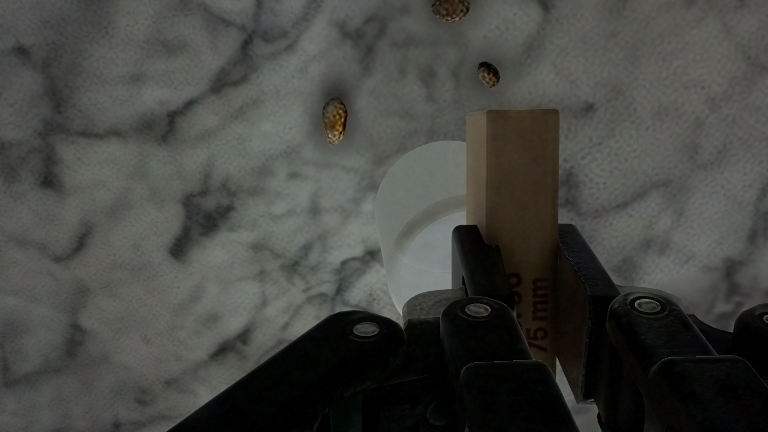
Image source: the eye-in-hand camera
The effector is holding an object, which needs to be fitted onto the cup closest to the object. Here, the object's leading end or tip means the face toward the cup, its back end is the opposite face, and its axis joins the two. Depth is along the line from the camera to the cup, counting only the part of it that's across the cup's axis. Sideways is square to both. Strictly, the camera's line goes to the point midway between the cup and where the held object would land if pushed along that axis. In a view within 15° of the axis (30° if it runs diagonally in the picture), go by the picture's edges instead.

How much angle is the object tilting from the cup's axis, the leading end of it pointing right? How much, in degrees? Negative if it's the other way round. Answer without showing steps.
-6
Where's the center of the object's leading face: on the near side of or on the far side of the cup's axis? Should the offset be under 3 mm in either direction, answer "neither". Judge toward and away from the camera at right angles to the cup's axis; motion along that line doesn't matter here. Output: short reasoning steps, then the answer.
Leading end at [496, 276], cup at [471, 276]
Gap along the axis ≈ 27.6 mm
Pushed straight on, it lands at [475, 228]
Its miss has a component of 42.8 px to the near side
Scale that way ≈ 3.37 px/mm
Offset = 42.8 / 3.37 = 12.7 mm
Answer: Near side
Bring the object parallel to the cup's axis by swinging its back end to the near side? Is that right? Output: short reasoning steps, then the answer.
Leading end at [496, 276]
20 mm back along its center line: [516, 294]
If it were straight, that would be at [516, 321]
The difference has a component of 22.5 px to the near side
At about 4.19 px/mm, that's 22.5 / 4.19 = 5.4 mm
Its back end leans asin(5.4 / 20) = 16° that way, so its leading end points to the far side
Answer: No
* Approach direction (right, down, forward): [-0.07, -0.39, 0.92]
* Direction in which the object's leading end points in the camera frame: [-0.06, -0.10, 0.99]
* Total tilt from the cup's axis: 17 degrees
